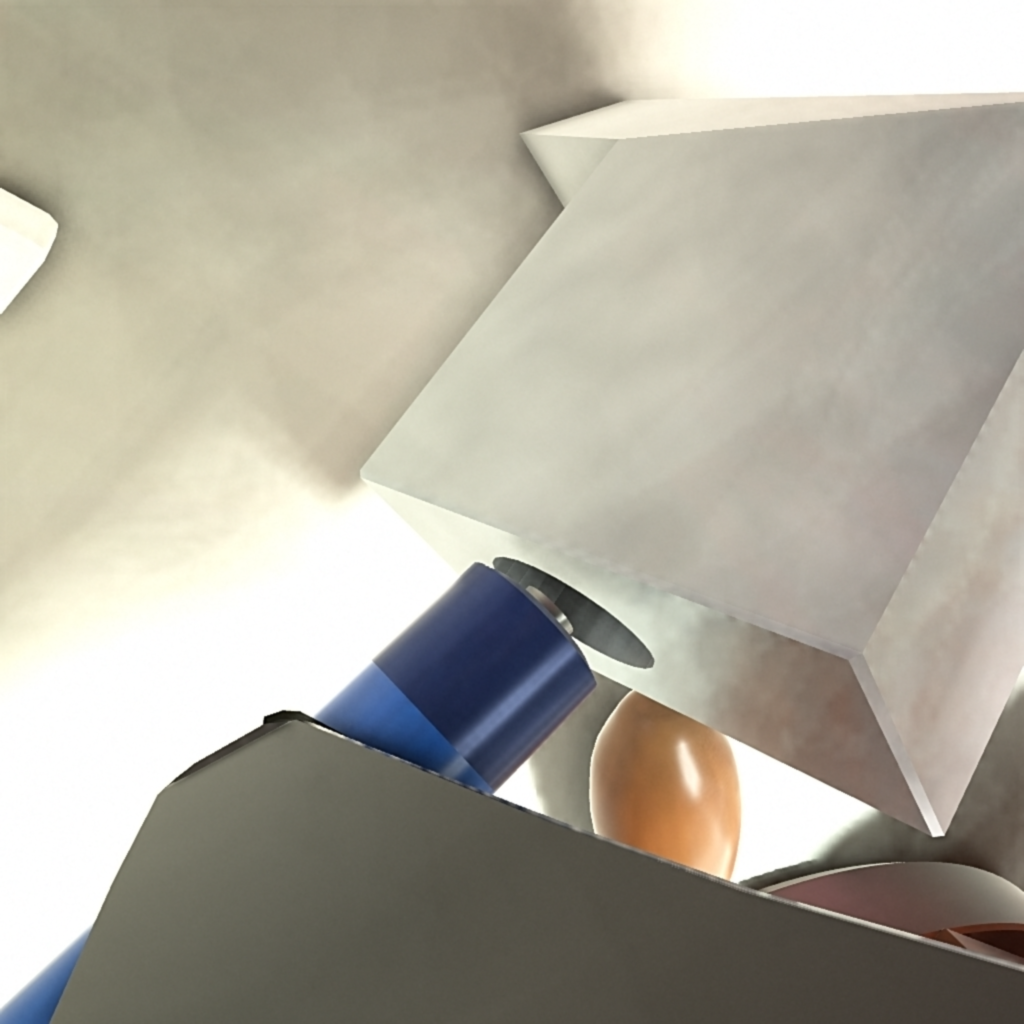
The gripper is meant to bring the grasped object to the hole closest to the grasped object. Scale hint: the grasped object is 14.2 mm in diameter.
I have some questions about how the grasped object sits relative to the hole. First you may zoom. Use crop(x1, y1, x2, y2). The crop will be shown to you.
crop(220, 390, 810, 980)
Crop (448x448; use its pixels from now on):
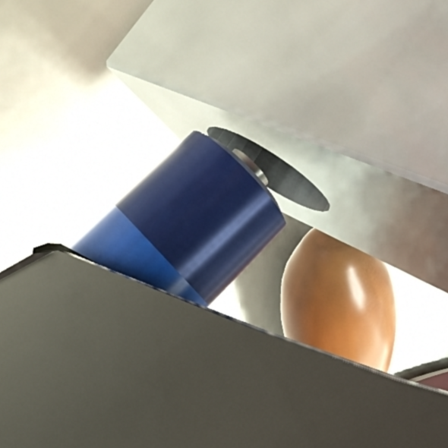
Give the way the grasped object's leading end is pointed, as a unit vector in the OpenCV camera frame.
[0.71, -0.66, 0.24]
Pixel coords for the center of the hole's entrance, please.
(266, 170)
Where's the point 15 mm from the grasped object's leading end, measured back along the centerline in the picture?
(149, 266)
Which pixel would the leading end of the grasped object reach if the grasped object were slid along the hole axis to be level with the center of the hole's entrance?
(264, 146)
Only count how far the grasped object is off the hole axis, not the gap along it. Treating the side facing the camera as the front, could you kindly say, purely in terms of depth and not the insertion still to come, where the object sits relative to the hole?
In front of it
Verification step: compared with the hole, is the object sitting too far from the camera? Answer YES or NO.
NO
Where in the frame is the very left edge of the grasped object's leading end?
(212, 127)
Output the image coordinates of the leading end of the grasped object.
(250, 166)
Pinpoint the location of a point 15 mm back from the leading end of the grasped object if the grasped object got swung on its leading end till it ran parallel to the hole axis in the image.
(171, 286)
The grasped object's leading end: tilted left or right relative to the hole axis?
Right
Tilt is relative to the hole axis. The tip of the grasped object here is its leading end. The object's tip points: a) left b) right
b
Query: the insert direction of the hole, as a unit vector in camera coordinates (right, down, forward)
[0.55, -0.79, 0.27]
